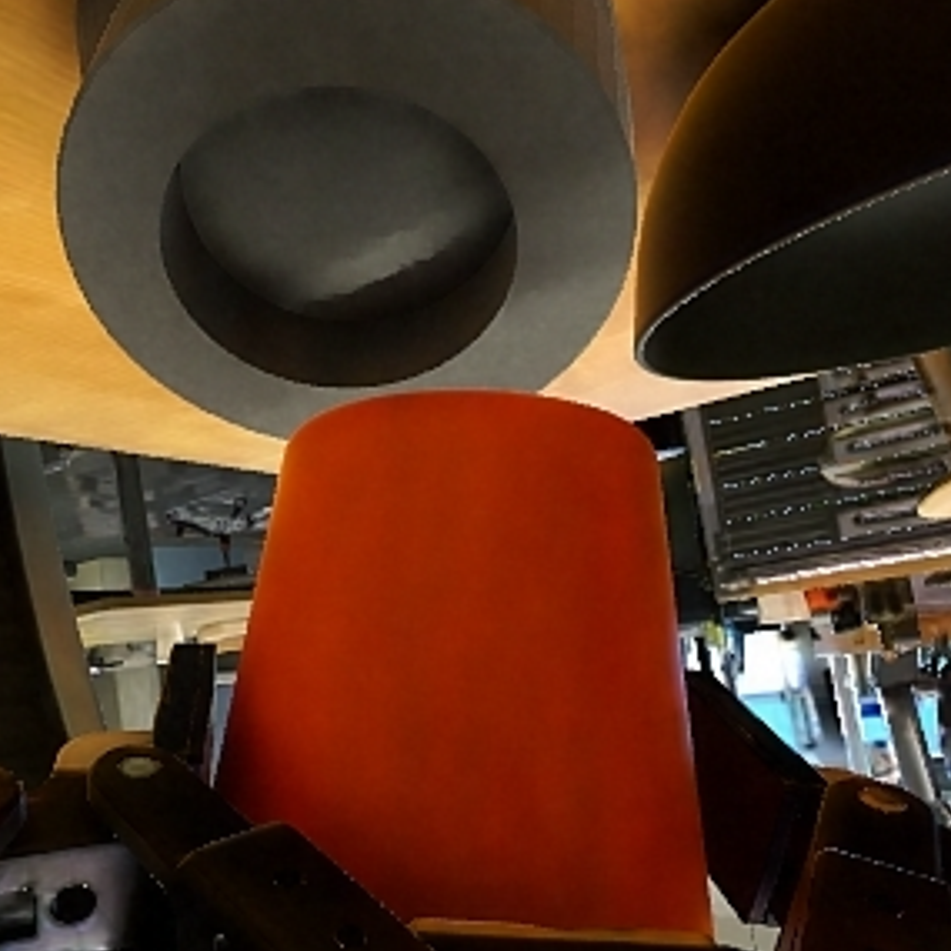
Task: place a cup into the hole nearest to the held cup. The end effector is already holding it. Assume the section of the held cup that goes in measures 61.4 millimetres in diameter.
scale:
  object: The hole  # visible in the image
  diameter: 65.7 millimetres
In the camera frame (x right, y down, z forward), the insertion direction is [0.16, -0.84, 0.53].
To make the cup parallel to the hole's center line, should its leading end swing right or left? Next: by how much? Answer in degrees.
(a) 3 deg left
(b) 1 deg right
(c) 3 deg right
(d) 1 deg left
c

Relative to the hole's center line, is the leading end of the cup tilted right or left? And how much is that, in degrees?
Left, 3 deg

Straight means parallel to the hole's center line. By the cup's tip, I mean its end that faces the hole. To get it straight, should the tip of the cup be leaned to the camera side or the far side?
Lean it 26° to the far side.

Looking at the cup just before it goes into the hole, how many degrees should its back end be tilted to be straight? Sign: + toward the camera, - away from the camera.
+26°

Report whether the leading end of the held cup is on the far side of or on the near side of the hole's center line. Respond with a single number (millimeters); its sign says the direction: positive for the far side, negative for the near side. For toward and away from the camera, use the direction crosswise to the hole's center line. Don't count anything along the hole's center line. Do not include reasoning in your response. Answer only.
0

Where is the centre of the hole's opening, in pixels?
(333, 259)

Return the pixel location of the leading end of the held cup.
(464, 440)

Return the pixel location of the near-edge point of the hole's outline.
(340, 86)

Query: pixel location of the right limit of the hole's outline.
(514, 272)

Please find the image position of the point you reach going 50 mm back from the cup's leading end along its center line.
(447, 758)

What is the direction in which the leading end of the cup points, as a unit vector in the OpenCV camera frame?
[0.08, -0.99, 0.11]

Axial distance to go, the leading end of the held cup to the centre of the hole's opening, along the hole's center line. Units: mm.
42 mm

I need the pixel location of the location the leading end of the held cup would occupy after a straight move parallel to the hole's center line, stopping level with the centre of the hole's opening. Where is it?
(474, 267)

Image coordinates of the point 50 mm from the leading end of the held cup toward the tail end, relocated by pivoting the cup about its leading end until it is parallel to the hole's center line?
(448, 724)
